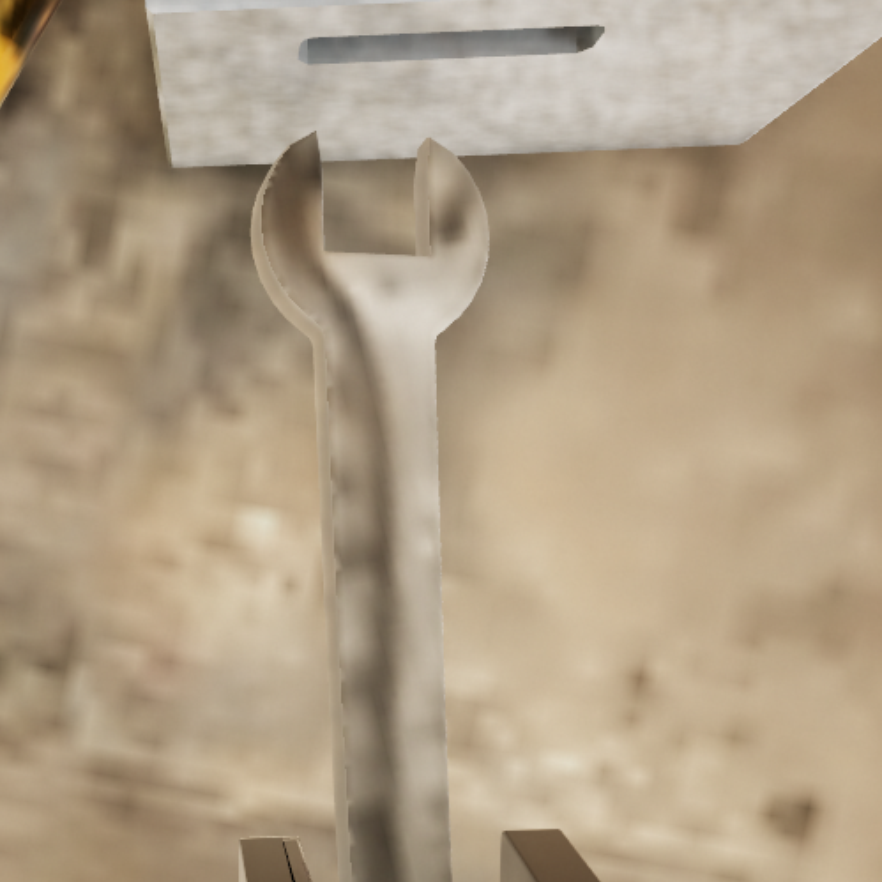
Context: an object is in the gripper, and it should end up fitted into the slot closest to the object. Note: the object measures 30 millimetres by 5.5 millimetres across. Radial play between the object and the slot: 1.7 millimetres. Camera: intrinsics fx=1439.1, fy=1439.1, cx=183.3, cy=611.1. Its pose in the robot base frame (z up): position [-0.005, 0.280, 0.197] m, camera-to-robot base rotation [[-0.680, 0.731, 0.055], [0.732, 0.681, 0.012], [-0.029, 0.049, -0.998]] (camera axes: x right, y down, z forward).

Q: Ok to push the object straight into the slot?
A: Not yet. Swing the object's tail end 10 degrees away from the camera, pivoting on its leading end. Roll it 13 degrees counterclockwise, as seen from its tail end. Move the object 9.7 mm right and 18.0 mm toward the camera. Then slide it straight in.
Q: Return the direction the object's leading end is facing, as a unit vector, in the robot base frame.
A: [-0.70, -0.70, -0.18]
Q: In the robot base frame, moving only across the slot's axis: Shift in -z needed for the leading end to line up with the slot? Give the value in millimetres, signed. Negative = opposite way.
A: -19.1
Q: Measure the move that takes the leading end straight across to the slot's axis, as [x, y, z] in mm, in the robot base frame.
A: [-5.1, 5.2, 19.1]
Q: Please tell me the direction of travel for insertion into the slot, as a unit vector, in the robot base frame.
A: [-0.71, -0.70, 0.00]
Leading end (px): (367, 140)
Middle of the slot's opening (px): (448, 45)
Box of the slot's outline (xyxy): [298, 26, 602, 63]
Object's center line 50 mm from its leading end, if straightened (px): (378, 539)
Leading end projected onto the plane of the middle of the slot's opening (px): (366, 100)
